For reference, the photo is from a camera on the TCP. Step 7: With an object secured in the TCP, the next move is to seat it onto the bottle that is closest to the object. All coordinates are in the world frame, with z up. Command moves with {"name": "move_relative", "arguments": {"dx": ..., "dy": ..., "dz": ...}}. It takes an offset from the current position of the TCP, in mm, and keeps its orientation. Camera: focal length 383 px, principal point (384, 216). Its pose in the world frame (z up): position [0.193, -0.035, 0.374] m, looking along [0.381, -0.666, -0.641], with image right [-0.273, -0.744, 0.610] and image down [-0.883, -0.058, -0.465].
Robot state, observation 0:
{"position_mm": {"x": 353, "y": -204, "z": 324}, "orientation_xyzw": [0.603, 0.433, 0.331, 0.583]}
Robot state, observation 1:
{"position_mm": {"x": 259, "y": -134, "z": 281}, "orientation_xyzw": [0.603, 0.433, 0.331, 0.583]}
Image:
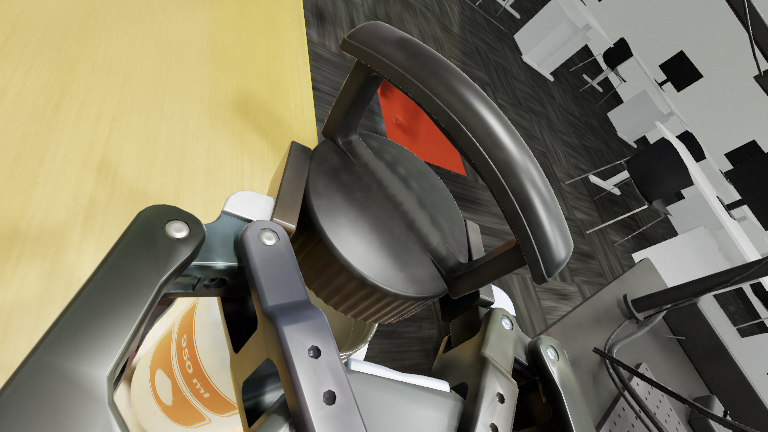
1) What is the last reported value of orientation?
[0.603, 0.433, 0.331, 0.583]
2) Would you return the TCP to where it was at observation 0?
{"name": "move_relative", "arguments": {"dx": 94, "dy": -70, "dz": 43}}
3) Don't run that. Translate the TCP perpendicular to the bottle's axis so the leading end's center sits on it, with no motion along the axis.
{"name": "move_relative", "arguments": {"dx": -7, "dy": -10, "dz": 0}}
